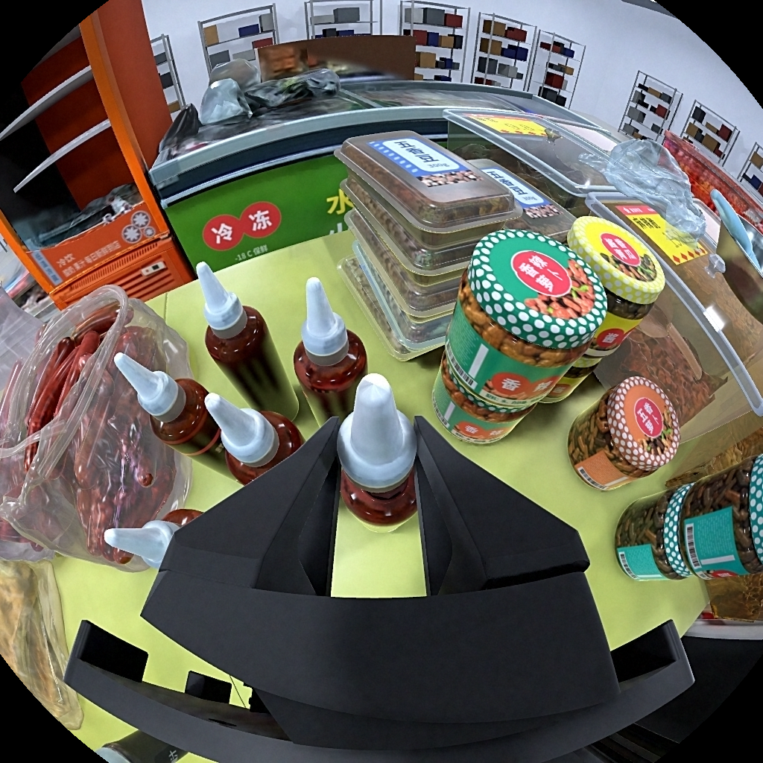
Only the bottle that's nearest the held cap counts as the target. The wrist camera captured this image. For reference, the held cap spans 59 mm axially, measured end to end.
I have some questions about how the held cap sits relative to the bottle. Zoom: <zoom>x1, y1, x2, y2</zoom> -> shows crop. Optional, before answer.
<zoom>260, 370, 470, 580</zoom>
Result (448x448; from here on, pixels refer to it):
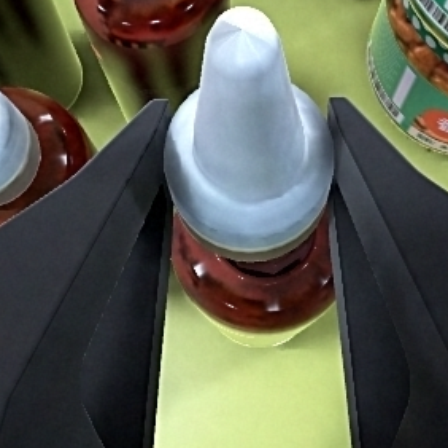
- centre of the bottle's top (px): [266, 213]
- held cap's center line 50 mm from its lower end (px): [246, 68]
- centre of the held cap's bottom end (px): [250, 186]
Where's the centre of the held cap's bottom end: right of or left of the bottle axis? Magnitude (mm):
left, 3.2 mm
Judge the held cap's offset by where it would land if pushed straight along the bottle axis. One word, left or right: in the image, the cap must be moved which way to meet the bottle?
right
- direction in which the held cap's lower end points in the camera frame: [0.00, 0.49, 0.87]
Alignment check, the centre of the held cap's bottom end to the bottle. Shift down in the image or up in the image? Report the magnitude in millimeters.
up, 1.7 mm
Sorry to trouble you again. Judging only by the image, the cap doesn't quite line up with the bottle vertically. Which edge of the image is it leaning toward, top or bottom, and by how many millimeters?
Bottom, 1.7 mm
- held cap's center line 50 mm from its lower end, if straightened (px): [246, 71]
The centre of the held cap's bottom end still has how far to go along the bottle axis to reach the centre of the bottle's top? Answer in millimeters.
Can't tell exactly from nearly end-on: roughly 16 to 32 mm. A look from the side would help.
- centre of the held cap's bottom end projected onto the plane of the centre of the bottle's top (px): [251, 220]
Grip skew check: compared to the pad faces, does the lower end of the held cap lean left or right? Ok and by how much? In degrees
0°
